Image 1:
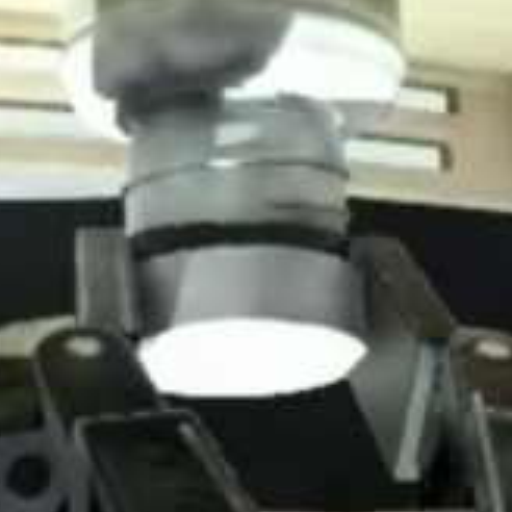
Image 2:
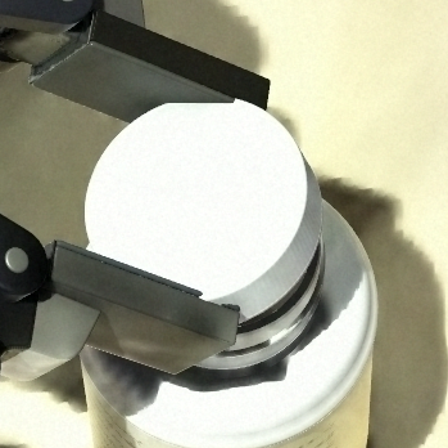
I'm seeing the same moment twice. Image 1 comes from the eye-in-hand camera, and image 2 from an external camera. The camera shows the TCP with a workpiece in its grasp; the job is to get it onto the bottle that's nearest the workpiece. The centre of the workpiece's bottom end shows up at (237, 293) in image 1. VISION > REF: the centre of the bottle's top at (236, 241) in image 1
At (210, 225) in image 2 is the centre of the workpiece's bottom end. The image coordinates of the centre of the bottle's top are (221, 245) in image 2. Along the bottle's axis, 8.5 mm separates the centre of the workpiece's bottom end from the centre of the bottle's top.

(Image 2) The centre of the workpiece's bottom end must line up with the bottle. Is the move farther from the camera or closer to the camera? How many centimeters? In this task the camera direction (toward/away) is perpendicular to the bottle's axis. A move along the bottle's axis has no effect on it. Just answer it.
0.0 cm

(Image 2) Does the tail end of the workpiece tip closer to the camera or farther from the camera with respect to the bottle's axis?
Farther

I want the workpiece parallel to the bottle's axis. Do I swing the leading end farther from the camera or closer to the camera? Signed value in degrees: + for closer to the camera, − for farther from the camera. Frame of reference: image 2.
-2
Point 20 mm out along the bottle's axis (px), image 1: (236, 368)
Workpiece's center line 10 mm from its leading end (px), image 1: (239, 355)

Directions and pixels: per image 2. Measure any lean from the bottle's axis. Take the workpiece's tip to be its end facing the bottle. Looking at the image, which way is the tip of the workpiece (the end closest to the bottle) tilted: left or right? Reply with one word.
right

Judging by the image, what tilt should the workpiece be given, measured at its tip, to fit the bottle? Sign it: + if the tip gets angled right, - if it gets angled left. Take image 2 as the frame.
-13°
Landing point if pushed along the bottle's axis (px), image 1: (237, 239)
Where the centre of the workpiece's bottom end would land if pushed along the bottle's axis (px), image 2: (211, 245)

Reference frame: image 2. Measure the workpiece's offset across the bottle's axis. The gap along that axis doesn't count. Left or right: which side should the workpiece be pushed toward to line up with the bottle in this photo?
right

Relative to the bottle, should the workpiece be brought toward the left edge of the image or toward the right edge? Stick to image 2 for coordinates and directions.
It should be brought toward the right edge.
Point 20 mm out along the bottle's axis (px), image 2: (219, 197)
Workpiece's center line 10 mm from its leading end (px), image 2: (196, 200)
